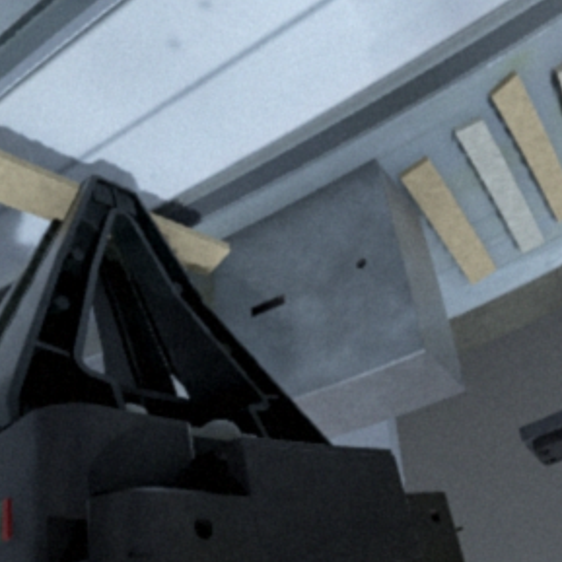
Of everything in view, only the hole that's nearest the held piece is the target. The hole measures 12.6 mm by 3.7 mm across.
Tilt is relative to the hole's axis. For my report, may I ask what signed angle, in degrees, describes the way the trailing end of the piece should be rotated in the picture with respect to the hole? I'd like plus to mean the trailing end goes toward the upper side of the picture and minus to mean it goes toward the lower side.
+15°
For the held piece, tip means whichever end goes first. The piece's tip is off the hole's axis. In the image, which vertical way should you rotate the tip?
Down
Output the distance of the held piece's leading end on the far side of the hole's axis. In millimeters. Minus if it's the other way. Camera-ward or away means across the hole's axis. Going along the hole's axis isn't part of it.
-8
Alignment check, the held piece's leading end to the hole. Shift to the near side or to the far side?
Far side
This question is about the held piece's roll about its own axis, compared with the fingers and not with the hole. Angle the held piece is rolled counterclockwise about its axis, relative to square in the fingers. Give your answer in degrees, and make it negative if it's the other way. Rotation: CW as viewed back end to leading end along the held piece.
+5
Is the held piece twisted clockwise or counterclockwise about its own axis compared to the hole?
Counterclockwise
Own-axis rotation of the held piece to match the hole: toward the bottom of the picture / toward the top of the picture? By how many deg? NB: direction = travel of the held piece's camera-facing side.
Down, 10°
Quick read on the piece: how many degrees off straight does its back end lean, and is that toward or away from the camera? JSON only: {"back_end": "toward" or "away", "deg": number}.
{"back_end": "away", "deg": 2}
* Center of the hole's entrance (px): (267, 305)
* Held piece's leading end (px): (218, 260)
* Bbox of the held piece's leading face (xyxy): [205, 243, 232, 276]
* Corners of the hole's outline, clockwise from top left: (251, 307), (283, 294), (284, 303), (252, 317)
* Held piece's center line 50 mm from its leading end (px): (63, 203)
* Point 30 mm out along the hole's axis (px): (212, 263)
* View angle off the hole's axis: 44°
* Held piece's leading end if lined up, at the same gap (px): (201, 254)
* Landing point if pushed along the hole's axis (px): (285, 311)
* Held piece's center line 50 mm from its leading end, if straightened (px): (92, 160)
